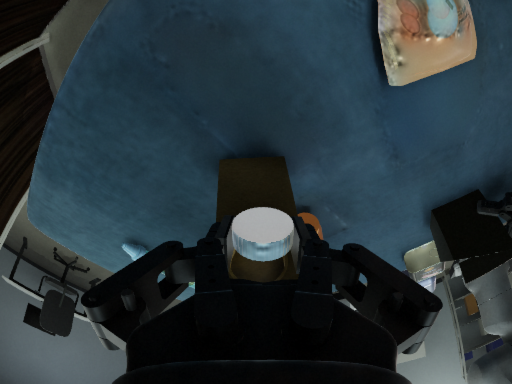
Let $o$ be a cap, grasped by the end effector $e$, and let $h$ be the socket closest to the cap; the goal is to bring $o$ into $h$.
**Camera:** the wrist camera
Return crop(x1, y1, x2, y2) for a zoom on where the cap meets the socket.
crop(210, 190, 320, 300)
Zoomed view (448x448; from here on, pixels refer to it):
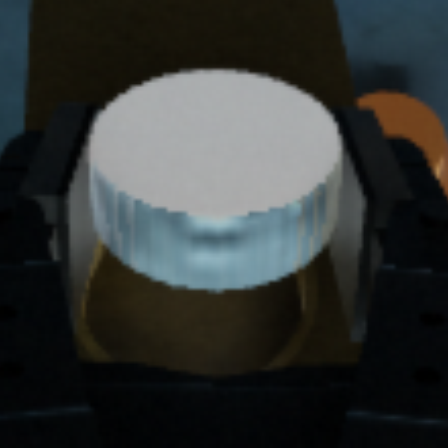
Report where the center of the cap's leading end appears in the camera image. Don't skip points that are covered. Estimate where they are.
[214, 205]
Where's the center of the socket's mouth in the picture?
[193, 285]
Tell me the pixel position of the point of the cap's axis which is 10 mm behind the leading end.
[215, 155]
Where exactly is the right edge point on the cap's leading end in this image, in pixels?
[336, 205]
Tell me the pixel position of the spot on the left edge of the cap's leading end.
[92, 203]
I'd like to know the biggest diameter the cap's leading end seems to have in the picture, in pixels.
245
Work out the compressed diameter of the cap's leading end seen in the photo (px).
157
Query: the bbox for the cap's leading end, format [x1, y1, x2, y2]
[92, 134, 336, 291]
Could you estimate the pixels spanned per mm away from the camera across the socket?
5.1
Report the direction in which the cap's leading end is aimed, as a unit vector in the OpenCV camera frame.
[0.00, 0.88, 0.47]
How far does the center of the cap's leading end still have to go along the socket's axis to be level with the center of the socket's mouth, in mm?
21.2 mm
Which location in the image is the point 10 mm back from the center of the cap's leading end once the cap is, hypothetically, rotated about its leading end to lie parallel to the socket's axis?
[215, 173]
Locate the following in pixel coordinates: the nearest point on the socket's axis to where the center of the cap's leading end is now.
[192, 228]
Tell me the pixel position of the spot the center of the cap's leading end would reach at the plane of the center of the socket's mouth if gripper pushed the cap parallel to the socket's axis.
[213, 263]
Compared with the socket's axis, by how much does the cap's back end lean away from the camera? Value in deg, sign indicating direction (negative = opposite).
21
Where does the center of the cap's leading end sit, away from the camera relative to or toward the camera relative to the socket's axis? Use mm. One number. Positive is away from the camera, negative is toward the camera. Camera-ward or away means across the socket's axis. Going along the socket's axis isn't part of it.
4.2
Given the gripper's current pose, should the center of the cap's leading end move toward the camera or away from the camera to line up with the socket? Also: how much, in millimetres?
4.2 mm toward
